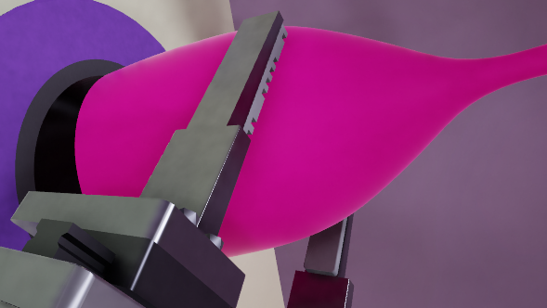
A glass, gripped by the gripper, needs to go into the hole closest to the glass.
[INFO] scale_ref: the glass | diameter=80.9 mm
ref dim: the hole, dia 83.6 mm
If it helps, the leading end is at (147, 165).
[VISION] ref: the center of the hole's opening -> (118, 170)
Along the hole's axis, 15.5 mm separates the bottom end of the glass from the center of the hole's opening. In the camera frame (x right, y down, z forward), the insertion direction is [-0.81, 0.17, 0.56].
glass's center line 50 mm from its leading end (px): (258, 135)
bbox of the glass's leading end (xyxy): [73, 72, 198, 268]
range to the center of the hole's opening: 18.5 cm
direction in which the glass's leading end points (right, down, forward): [-0.84, 0.27, 0.47]
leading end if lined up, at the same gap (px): (145, 166)
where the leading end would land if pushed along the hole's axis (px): (120, 168)
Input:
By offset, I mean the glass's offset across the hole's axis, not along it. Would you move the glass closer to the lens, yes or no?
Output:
Yes
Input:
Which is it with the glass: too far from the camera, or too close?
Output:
Too far from the camera, 1 mm.
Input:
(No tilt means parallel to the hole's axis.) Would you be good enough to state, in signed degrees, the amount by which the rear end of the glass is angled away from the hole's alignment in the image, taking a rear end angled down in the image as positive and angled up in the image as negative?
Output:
-5°
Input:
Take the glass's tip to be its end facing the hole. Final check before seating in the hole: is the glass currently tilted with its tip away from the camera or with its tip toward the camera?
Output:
It is tilted with its tip 5° toward the camera.
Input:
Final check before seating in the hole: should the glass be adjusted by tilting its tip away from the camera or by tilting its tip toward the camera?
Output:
It should be adjusted by tilting its tip 5° away from the camera.
